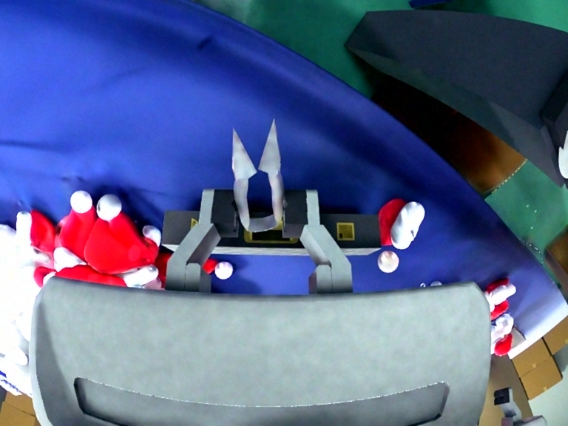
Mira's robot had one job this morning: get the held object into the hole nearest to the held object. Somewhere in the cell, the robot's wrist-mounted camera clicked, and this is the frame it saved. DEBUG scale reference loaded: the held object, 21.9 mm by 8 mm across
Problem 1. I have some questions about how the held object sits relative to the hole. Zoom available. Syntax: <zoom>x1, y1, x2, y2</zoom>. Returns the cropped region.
<zoom>220, 160, 330, 270</zoom>
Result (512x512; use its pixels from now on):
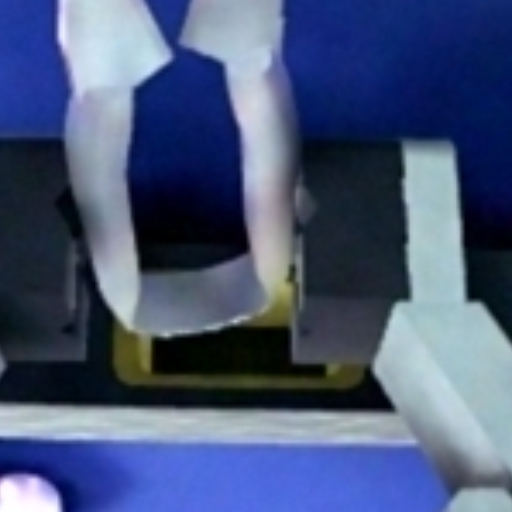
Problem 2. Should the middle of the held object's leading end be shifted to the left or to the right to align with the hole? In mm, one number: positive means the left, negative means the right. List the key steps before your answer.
Leading end at (197, 302), hole at (240, 328)
Gap along the axis ≈ 2.2 mm
Pushed straight in, it lands at (197, 306)
Its miss has a component of 43.1 px to the left
Scale that way ≈ 7.65 px/mm
Offset = 43.1 / 7.65 = 5.6 mm
=> -5.6
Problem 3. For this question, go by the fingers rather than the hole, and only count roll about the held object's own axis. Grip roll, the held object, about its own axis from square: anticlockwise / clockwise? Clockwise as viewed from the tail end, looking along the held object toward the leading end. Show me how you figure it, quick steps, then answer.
Across its leading end, its midline runs from (158, 309) to (236, 295)
Square in the fingers, that would run from (157, 301) to (237, 302)
So it's rolled about 11° anticlockwise
=> Anticlockwise
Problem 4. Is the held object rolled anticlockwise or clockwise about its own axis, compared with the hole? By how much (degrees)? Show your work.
Across its leading end, its midline runs from (158, 309) to (236, 295)
Matched to the hole, that would run from (157, 301) to (237, 303)
So it's rolled about 11° anticlockwise
=> 11° anticlockwise
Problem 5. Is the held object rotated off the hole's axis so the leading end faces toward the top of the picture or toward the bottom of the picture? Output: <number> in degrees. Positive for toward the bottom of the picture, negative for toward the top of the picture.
1
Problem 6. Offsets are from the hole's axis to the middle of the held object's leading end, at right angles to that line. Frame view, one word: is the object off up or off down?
up
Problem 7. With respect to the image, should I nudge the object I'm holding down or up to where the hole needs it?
down
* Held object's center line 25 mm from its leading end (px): (192, 241)
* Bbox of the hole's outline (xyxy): [137, 280, 341, 377]
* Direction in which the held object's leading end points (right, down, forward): [-0.05, 0.31, 0.95]
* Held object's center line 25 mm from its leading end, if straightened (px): (192, 244)
